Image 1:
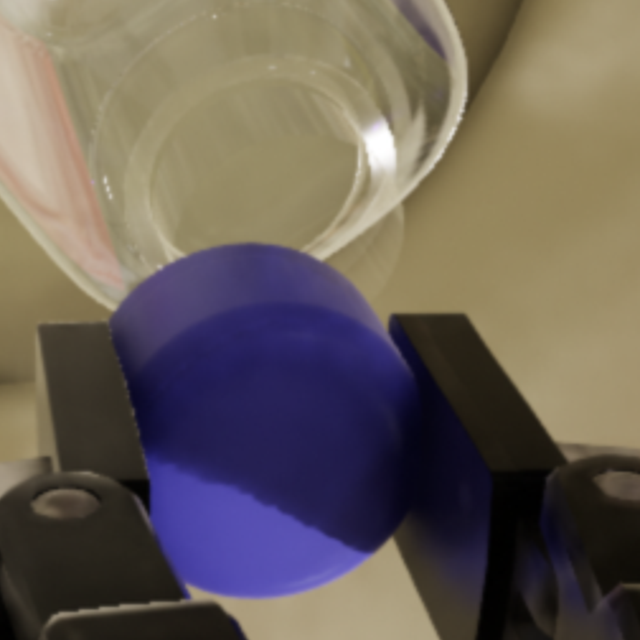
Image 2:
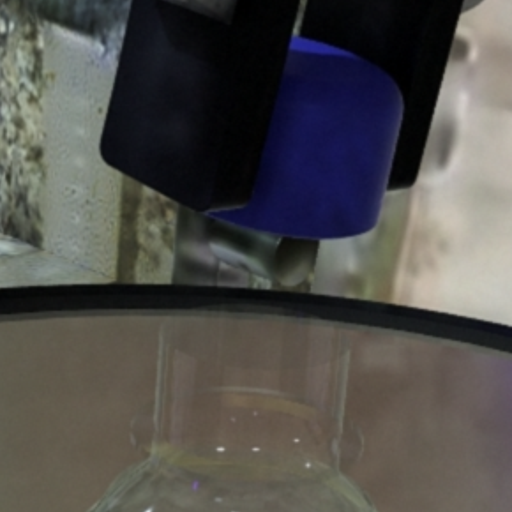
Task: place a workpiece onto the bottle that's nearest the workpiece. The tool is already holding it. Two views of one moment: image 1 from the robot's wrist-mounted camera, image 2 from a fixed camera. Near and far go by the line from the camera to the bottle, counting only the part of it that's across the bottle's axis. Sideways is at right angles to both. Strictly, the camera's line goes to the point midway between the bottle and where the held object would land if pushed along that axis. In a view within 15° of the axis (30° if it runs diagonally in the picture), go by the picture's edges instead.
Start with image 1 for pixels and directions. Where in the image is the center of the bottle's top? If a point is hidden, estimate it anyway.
(288, 244)
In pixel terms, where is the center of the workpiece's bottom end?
(236, 387)
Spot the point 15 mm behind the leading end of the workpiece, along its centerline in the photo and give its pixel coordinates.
(264, 450)
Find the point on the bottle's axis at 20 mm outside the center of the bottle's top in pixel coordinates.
(336, 335)
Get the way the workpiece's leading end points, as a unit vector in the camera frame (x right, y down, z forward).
[-0.04, -0.44, 0.90]
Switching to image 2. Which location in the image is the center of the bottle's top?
(255, 335)
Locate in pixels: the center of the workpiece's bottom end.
(267, 195)
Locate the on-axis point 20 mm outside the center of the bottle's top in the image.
(267, 190)
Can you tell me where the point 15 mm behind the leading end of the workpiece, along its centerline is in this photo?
(290, 92)
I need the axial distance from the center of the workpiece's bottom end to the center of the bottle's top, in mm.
16
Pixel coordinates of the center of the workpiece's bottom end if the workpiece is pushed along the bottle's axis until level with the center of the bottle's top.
(257, 307)
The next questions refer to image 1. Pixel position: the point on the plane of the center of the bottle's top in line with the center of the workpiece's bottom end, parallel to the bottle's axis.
(206, 310)
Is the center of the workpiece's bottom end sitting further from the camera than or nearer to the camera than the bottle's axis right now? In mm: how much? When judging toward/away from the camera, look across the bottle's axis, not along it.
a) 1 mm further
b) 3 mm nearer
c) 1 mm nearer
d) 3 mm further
d
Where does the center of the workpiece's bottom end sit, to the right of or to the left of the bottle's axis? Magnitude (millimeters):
11 mm left
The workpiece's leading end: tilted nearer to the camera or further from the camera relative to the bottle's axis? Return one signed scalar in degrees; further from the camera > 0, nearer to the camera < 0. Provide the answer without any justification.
8
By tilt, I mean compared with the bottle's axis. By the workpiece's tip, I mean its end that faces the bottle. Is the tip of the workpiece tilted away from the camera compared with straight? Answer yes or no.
yes
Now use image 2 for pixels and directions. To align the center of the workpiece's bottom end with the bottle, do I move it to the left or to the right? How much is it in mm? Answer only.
0 mm
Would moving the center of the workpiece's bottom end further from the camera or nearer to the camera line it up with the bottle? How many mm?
12 mm nearer
